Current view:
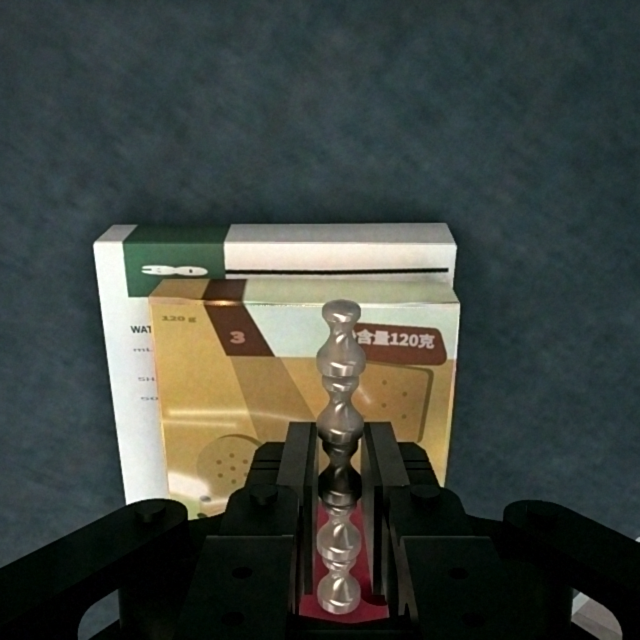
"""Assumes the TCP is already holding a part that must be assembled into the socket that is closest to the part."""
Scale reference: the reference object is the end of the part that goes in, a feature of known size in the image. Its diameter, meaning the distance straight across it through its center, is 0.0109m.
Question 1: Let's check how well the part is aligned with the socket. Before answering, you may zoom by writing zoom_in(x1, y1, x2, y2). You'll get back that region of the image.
zoom_in(220, 400, 460, 640)
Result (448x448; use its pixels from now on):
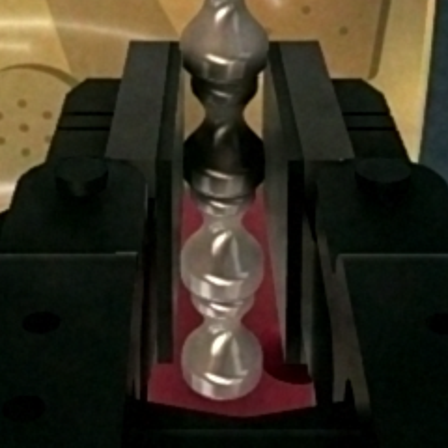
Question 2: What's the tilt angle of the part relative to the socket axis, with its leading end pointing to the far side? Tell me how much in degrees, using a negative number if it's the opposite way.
-2.5
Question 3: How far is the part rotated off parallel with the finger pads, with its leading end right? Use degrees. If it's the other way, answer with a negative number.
-0.1
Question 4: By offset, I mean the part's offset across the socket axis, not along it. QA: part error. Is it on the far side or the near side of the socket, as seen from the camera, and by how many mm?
Near side, 11.2 mm
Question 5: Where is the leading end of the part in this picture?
[222, 373]
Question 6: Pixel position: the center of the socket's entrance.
[297, 351]
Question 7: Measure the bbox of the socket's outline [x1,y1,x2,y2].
[255, 320, 339, 384]
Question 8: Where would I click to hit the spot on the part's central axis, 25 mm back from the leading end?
[223, 220]
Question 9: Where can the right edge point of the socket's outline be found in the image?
[340, 353]
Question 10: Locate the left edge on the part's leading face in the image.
[182, 371]
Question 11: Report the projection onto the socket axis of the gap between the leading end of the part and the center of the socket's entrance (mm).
6.3
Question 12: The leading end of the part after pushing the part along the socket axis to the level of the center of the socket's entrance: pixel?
[221, 408]
